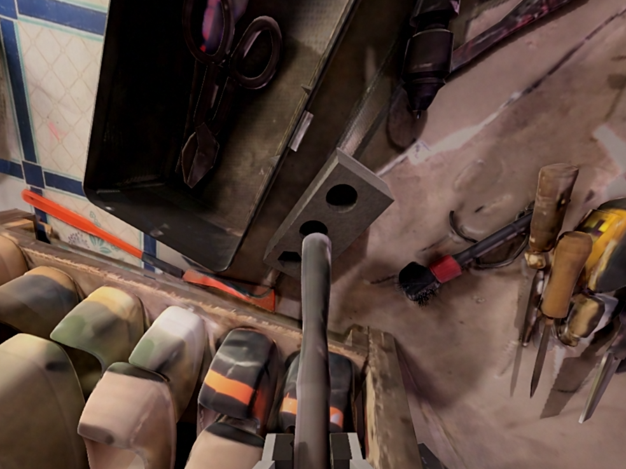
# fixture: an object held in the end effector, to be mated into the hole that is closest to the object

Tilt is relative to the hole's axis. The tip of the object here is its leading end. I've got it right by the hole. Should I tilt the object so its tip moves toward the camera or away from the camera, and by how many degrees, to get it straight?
Tip away from the camera, 4°
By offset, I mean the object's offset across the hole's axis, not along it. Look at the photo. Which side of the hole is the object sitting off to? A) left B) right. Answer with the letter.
B
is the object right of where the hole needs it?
yes
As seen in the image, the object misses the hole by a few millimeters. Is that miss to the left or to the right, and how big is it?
To the right, 5 mm
